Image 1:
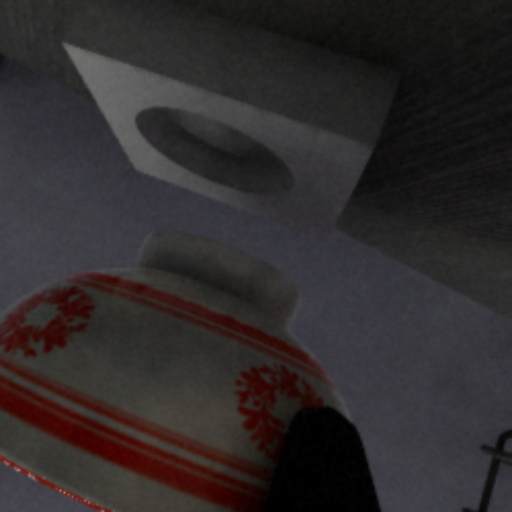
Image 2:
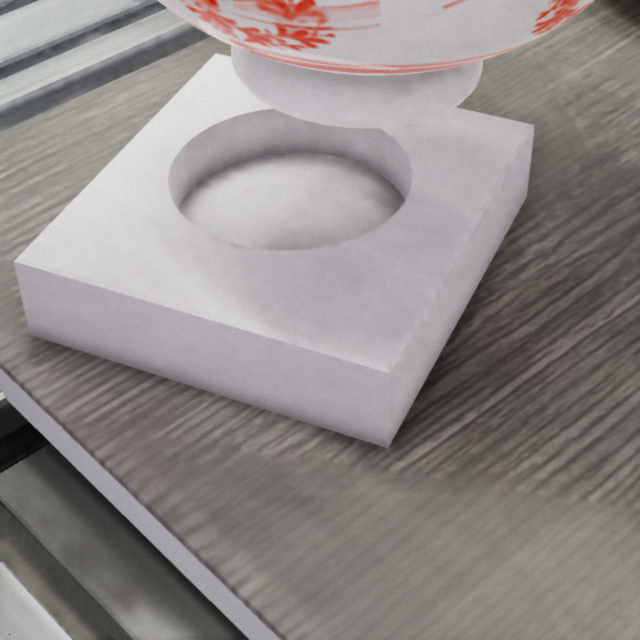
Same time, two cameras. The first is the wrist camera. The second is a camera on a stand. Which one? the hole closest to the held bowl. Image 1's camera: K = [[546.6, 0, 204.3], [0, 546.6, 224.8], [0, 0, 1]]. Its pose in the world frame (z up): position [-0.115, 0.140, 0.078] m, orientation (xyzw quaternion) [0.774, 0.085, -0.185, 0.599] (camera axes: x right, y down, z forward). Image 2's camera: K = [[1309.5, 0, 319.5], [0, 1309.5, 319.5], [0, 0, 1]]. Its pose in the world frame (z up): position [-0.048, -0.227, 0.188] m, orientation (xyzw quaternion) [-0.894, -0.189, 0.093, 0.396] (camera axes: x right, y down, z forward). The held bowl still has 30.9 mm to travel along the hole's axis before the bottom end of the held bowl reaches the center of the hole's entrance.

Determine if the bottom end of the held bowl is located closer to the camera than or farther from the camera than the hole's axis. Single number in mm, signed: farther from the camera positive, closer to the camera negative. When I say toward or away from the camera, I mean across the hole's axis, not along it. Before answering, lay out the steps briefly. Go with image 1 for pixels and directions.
Image 1: leading end at (223, 265), hole at (213, 155)
Image 2: leading end at (355, 68), hole at (290, 173)
Let g be the gap along the axis, d the offset away from image 1's camera, and s the offset to the right in image 1
s ≈ 16.1 mm
In image 1 it looks 28.4 mm out along the axis: 0.94 g + 0.33 d - 0.02 s = 28.4
In image 2 it looks 20.2 mm out along the axis: 0.81 g - 0.47 d - 0.35 s = 20.2
Solving: g = 31.1 mm, d = -1.4 mm
So: -1.4
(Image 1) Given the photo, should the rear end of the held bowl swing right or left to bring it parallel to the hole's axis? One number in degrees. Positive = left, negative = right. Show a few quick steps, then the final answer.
Leading end at (223, 265)
50 mm back along its center line: (158, 433)
If it were straight, that would be at (155, 430)
The difference has a component of 3.2 px right
At about 3.65 px/mm, that's 3.2 / 3.65 = 0.9 mm
Its rear end leans asin(0.9 / 50) = 1° that way, so its leading end points left
So: 1
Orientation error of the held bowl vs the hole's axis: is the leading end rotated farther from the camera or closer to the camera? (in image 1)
Farther
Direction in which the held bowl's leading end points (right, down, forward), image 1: [0.37, -0.89, 0.28]
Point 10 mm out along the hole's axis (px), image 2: (288, 135)
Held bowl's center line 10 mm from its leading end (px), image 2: (358, 22)
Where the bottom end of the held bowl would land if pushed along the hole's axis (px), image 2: (355, 194)
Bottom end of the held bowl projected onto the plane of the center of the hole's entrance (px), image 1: (261, 174)
